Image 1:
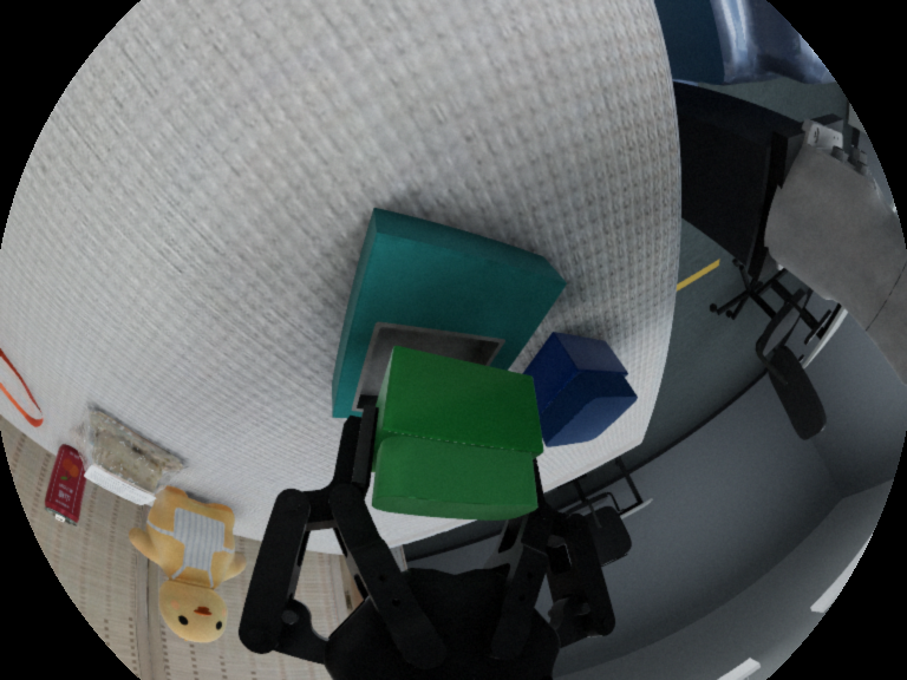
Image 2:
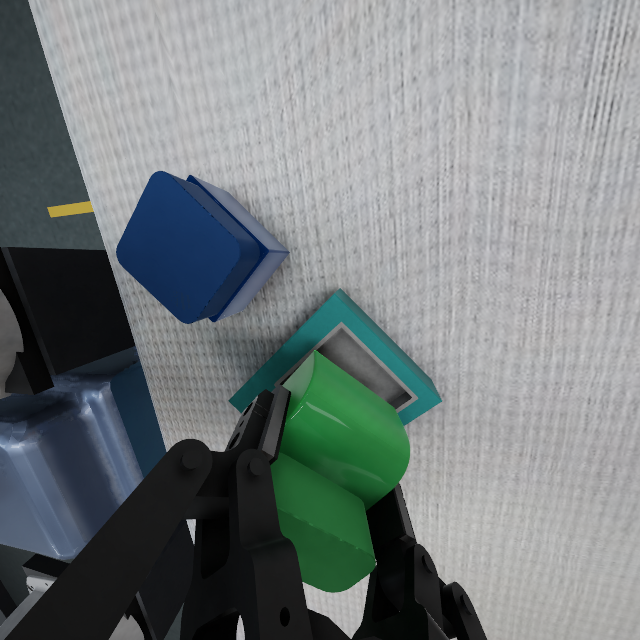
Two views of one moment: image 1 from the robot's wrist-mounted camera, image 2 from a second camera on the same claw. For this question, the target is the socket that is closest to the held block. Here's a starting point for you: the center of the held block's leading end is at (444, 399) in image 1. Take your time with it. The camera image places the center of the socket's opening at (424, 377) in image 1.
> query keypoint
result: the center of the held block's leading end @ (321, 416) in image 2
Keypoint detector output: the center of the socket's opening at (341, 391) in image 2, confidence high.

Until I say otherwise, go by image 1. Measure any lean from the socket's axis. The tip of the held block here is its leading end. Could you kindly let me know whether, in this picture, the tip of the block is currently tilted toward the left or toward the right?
The tip is tilted toward the right.

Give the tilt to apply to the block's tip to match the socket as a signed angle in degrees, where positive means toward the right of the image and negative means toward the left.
-14°

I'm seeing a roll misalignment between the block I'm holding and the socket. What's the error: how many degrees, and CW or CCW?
4° CCW

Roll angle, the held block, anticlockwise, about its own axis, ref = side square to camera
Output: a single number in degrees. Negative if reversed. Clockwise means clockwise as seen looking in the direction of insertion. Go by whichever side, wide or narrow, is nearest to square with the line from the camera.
-18

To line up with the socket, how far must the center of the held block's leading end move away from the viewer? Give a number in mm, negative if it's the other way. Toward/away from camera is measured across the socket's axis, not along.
6.9
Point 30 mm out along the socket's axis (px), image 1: (435, 424)
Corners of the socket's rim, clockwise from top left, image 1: (380, 326), (500, 342), (454, 412), (356, 408)
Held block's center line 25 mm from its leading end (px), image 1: (444, 446)
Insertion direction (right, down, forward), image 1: [-0.25, -0.69, 0.69]
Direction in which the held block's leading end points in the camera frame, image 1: [0.00, -0.73, 0.68]
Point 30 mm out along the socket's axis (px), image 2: (334, 420)
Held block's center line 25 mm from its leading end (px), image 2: (324, 451)
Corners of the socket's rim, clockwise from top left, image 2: (278, 385), (341, 326), (412, 397), (341, 446)
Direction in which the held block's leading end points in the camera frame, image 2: [-0.04, -0.31, 0.95]
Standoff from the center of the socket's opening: 22.0 mm
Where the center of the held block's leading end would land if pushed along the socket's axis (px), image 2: (328, 395)
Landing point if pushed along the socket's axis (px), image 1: (435, 366)
